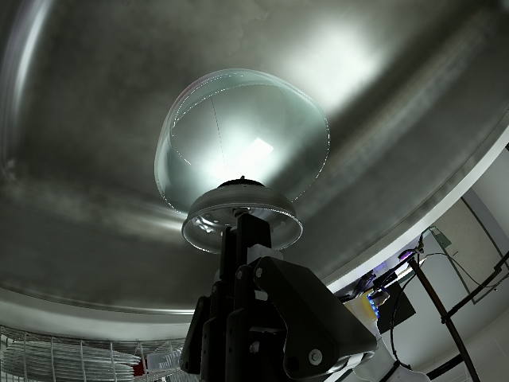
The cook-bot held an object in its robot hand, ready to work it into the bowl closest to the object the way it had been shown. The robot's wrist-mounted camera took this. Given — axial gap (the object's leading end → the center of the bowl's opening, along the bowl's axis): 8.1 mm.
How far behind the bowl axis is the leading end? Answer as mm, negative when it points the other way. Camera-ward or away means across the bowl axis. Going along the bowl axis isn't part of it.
-3.2
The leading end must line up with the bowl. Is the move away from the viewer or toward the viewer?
away
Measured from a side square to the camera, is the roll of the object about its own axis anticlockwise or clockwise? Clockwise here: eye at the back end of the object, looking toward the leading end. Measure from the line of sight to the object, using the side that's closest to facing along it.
clockwise
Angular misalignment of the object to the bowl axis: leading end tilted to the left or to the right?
right
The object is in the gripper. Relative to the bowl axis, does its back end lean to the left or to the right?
left
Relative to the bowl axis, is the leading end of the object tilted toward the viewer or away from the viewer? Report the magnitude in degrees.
3° toward
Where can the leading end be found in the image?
[241, 178]
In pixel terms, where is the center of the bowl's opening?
[249, 170]
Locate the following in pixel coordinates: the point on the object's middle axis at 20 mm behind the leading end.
[241, 200]
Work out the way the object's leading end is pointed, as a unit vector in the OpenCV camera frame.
[-0.04, -0.82, 0.57]
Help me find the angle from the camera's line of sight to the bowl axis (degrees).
46
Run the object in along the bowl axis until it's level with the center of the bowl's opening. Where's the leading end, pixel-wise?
[238, 171]
